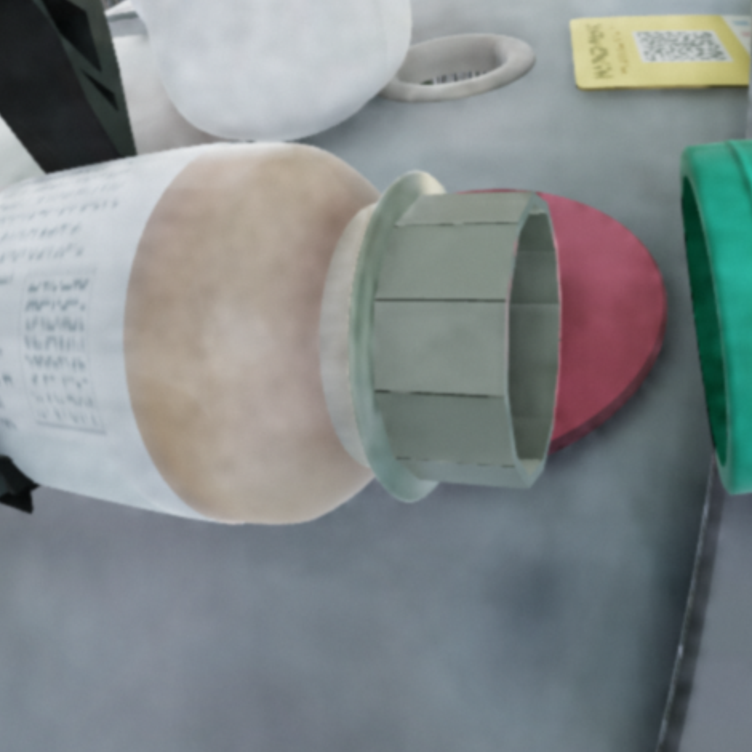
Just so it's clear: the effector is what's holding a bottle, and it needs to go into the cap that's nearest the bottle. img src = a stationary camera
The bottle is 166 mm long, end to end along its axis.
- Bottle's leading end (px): (538, 339)
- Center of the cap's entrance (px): (704, 321)
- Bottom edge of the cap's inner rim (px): (721, 465)
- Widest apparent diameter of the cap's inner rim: 293 px
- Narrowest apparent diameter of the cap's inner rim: 23 px
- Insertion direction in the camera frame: [0.98, -0.13, -0.17]
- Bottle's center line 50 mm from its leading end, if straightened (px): (201, 386)
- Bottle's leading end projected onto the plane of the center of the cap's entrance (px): (704, 317)
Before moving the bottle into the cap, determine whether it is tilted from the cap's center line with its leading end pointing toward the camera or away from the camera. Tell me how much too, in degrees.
Toward, 0.9°
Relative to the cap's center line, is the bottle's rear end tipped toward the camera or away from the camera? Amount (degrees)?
Away, 0.9°
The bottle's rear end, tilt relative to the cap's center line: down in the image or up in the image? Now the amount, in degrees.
Up, 8.9°
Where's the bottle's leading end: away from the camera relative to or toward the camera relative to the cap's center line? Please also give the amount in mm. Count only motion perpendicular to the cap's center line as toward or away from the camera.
Unclear from this view: probably between 8.0 mm toward and 2.0 mm away. I'd look again from closer, or from another side.
